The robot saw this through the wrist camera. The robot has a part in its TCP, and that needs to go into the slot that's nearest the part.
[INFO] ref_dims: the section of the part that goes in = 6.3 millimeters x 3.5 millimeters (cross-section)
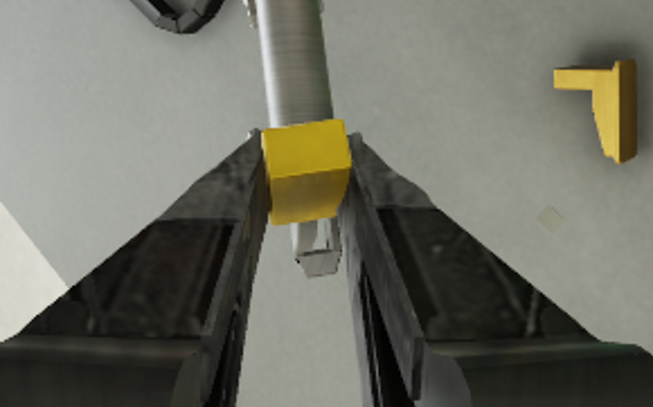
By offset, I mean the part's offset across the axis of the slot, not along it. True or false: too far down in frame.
True
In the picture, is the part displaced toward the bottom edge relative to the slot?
Yes
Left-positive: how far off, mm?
2.5 mm
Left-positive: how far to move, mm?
-2.5 mm
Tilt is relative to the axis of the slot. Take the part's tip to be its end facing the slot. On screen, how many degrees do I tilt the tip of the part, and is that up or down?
13°, up
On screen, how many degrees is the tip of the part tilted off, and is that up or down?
13°, down
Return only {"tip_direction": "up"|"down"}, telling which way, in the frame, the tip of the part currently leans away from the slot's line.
{"tip_direction": "down"}
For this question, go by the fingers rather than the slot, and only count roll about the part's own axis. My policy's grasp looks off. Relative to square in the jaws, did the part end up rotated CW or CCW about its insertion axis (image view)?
CCW
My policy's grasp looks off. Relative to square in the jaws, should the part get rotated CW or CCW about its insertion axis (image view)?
CW
